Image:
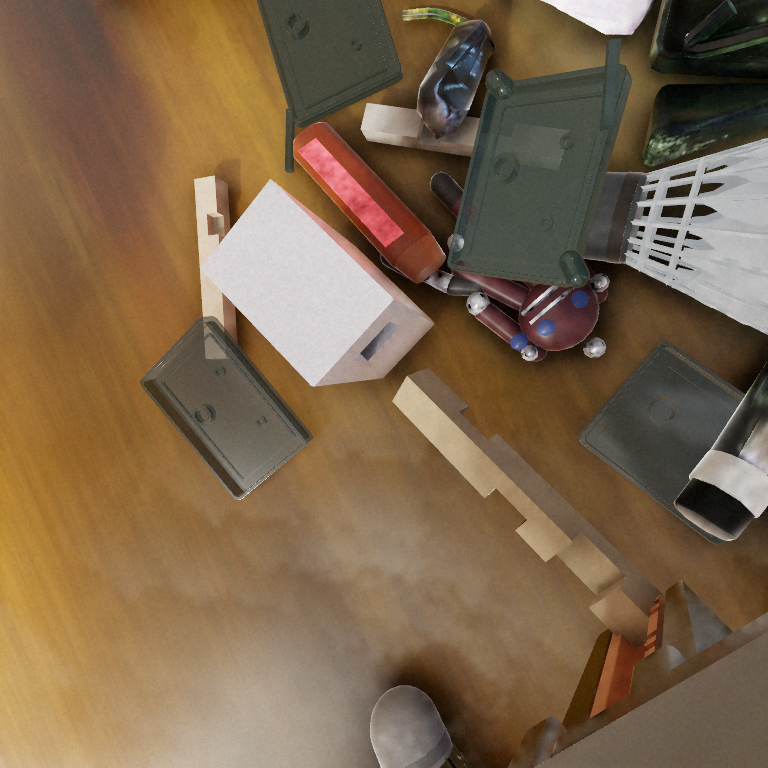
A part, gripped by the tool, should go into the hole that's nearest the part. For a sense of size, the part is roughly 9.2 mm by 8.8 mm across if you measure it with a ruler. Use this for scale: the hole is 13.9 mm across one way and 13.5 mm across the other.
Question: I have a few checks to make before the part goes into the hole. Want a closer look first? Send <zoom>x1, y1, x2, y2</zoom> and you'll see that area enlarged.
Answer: <zoom>330, 300, 590, 560</zoom>
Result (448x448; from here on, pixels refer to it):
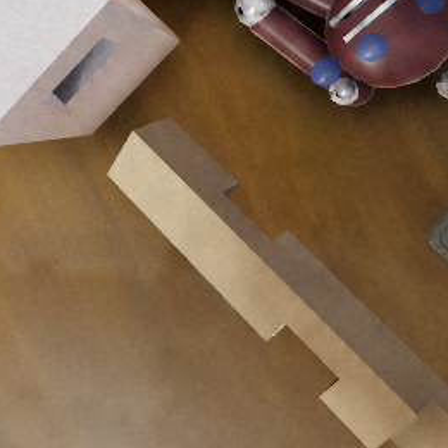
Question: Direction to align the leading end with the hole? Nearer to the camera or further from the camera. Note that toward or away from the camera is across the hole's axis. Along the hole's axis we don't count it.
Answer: Further
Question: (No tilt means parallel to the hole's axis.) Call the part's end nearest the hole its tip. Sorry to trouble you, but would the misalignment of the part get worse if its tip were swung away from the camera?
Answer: Yes
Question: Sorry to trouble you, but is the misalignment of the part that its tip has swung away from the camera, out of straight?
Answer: Yes
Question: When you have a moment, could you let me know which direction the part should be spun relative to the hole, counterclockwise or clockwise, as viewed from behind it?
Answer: Clockwise
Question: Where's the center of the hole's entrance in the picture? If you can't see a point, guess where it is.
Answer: (82, 73)
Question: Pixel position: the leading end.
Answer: (138, 145)
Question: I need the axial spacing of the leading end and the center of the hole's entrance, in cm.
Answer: 1.51
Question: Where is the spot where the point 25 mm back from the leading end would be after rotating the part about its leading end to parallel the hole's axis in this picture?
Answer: (260, 267)
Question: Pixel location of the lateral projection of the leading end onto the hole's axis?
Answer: (149, 140)
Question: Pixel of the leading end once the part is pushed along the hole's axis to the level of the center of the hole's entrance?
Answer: (68, 75)
